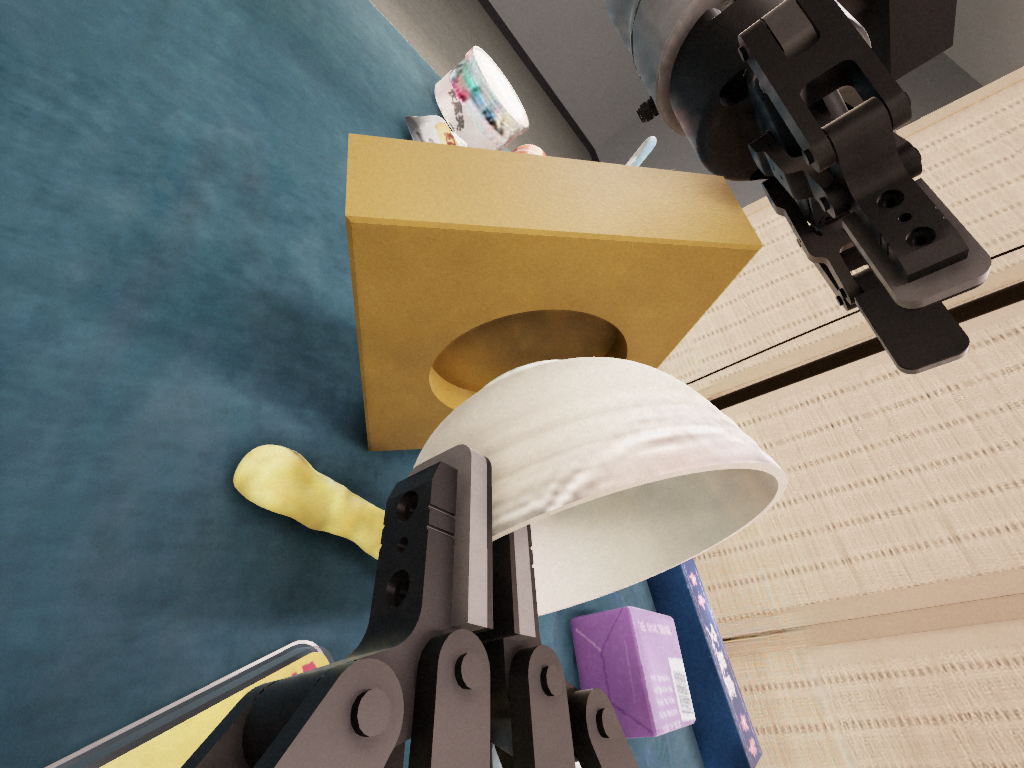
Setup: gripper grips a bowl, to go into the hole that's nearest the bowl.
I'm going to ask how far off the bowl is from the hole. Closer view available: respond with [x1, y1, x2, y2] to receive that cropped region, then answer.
[250, 170, 770, 690]
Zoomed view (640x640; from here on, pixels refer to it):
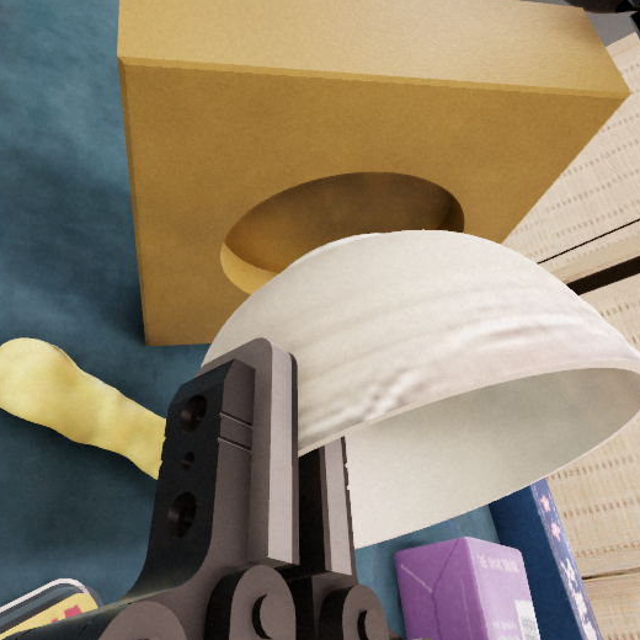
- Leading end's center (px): (347, 288)
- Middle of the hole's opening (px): (343, 250)
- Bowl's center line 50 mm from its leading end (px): (406, 447)
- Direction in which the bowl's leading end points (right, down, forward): [-0.28, -0.78, 0.57]
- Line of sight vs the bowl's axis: 59°
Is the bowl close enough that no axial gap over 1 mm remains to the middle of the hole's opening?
No
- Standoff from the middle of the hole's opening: 23.8 mm
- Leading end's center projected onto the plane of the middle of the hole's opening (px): (334, 224)
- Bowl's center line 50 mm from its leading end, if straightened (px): (379, 458)
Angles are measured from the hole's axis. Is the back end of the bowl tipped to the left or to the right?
right
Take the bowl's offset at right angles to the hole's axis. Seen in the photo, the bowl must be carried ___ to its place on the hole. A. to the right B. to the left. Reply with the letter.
A
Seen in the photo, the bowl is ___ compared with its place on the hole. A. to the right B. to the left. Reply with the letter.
B
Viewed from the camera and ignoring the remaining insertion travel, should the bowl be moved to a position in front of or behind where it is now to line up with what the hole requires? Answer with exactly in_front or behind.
behind
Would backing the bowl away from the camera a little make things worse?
No
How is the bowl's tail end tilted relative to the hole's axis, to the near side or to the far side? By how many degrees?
Near side, 5°
